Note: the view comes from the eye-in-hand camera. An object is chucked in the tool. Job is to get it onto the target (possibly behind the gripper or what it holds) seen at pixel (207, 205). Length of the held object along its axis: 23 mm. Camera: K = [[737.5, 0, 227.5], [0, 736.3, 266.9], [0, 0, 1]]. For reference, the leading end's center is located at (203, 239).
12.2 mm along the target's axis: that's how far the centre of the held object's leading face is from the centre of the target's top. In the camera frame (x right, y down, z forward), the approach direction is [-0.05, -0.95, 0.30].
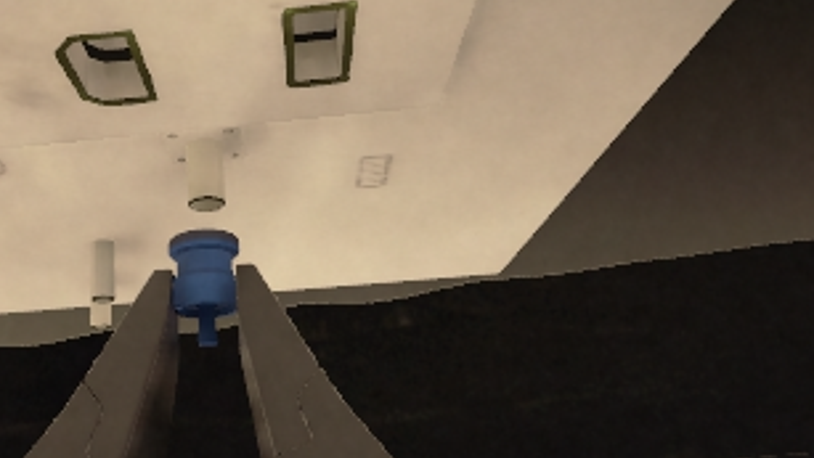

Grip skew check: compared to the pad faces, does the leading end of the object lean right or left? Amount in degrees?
0°
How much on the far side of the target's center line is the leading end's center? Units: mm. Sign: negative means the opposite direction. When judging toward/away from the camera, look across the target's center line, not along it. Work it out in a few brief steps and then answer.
Leading end at (203, 239), target at (207, 205)
Gap along the axis ≈ 12.2 mm
Pushed straight on, it lands at (201, 186)
Its miss has a component of 19.5 px toward the camera
Scale that way ≈ 1.77 px/mm
Offset = 19.5 / 1.77 = 11.0 mm
Answer: -11.0
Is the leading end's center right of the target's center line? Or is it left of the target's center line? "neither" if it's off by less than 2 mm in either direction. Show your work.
Leading end at (203, 239), target at (207, 205)
Gap along the axis ≈ 12.2 mm
Pushed straight on, it lands at (201, 186)
Its miss has a component of 5.2 px left
Scale that way ≈ 4.52 px/mm
Offset = 5.2 / 4.52 = 1.2 mm
Answer: neither
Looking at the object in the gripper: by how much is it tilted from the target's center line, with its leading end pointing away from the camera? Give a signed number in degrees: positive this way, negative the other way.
+1
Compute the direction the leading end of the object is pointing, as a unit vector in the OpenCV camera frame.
[-0.05, -0.95, 0.31]
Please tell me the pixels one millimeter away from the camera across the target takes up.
1.7
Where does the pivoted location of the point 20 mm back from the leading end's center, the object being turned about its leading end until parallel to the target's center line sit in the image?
(207, 333)
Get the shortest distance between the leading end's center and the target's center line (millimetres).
11.1 mm
